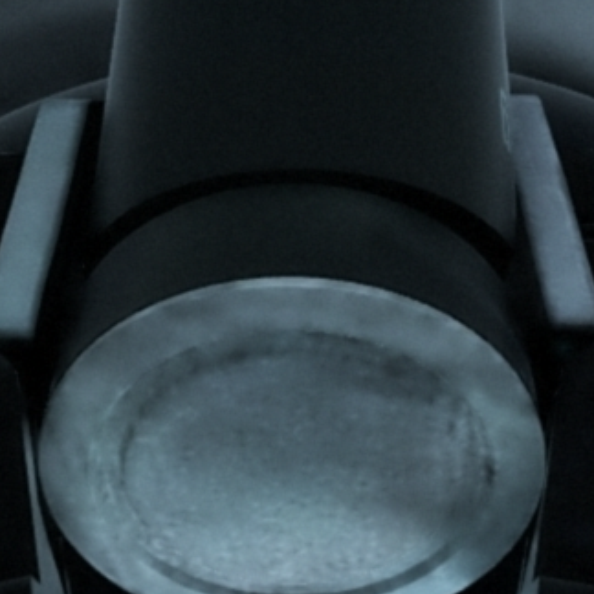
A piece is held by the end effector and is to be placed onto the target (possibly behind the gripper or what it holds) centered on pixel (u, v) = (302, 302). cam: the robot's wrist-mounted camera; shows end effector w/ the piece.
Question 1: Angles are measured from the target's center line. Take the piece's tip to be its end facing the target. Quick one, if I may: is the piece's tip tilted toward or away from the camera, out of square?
Away
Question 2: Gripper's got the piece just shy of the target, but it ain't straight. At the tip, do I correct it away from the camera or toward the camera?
Toward
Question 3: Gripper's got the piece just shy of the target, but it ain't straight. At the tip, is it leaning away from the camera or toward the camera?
Away
